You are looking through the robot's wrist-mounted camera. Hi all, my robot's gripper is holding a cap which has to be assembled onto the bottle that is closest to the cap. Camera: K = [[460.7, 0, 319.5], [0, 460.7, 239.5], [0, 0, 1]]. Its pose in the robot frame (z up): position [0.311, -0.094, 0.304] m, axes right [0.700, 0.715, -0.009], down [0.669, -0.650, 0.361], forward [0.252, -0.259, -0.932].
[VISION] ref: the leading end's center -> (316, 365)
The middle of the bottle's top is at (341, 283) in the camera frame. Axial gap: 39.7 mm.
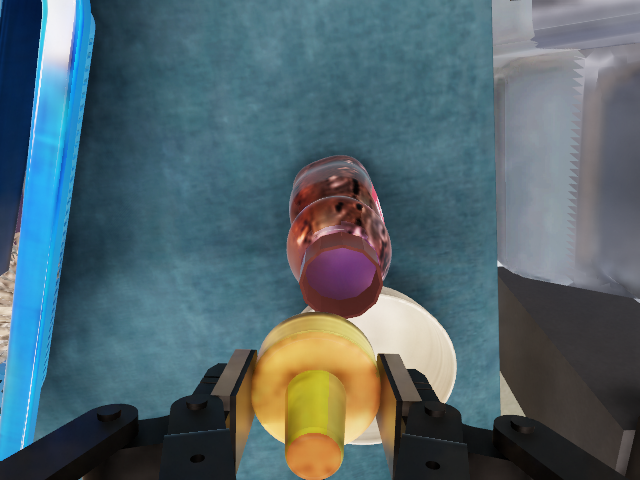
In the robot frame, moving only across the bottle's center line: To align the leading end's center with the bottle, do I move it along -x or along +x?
-x
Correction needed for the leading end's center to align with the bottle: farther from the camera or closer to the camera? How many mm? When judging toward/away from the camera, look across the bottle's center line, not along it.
Closer, 11.5 mm
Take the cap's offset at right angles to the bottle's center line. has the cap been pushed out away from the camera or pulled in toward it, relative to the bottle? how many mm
pushed out away from the camera, 11.5 mm
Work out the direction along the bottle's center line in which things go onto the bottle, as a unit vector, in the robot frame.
[0.00, 0.00, -1.00]
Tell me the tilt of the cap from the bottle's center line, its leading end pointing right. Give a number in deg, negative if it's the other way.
-0.5
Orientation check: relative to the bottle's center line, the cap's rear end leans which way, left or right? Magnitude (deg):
Right, 0.5°
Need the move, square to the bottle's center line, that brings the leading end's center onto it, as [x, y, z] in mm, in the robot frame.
[-1.6, 15.1, 0.0]
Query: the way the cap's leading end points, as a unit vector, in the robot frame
[0.11, -0.11, -0.99]
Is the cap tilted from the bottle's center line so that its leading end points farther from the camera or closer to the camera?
Farther
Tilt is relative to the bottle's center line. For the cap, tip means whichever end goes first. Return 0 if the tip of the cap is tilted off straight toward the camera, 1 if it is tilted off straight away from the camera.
1
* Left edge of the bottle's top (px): (299, 284)
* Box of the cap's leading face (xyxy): [258, 310, 375, 417]
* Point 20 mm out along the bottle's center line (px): (342, 307)
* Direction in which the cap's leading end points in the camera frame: [0.01, -0.21, 0.98]
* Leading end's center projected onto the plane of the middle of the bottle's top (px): (318, 308)
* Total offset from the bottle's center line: 15.2 mm
